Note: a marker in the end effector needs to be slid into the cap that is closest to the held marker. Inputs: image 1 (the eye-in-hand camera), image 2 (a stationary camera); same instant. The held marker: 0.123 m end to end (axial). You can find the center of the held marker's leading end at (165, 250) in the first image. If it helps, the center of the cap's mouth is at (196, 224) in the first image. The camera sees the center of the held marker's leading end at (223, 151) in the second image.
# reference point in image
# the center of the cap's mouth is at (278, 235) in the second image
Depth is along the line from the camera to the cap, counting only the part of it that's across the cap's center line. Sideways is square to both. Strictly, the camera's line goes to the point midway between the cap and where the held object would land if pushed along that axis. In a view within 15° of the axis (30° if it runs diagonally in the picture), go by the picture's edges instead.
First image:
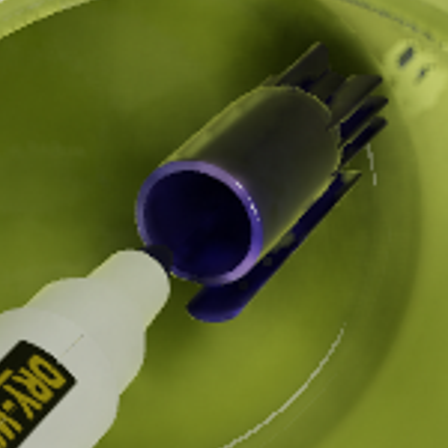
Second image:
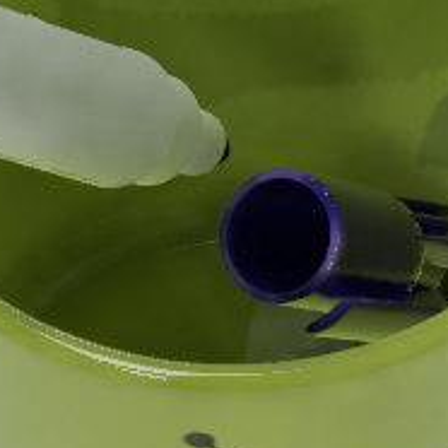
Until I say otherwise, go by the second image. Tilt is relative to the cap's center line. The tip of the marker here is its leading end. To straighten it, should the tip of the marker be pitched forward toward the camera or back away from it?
The tip should be pitched forward toward the camera.
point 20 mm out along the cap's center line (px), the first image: (114, 302)
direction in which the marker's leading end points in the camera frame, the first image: [0.55, -0.48, 0.68]
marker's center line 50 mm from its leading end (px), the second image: (26, 89)
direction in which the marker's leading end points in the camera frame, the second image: [0.40, 0.14, 0.91]
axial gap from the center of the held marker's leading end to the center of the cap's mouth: 18.0 mm
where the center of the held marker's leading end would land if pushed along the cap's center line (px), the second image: (294, 167)
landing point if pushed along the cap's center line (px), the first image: (239, 181)
